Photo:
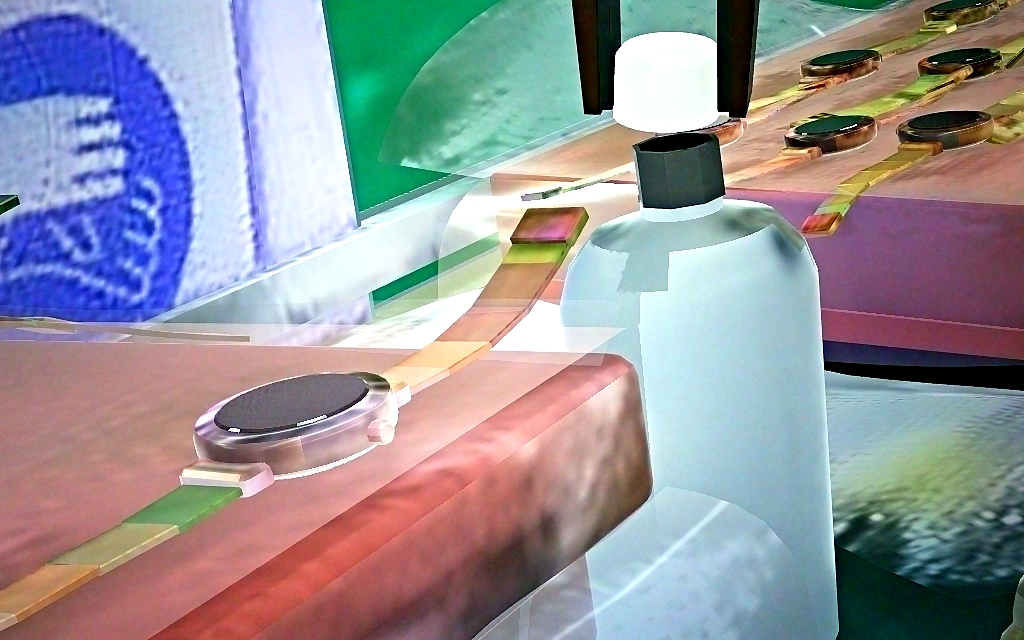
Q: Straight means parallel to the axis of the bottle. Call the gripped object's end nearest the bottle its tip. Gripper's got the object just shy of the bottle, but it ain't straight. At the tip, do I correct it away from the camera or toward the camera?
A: Toward
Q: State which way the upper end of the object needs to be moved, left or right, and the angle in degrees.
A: Left, 7.1 degrees
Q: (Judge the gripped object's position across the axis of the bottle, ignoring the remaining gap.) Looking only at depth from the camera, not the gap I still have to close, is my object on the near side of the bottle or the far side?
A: It's on the far side.
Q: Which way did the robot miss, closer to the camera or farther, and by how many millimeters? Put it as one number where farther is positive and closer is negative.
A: +4 mm
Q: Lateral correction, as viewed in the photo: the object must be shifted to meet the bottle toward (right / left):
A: Right
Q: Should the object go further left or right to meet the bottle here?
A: right
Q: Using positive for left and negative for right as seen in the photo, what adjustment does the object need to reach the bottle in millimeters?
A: -1 mm
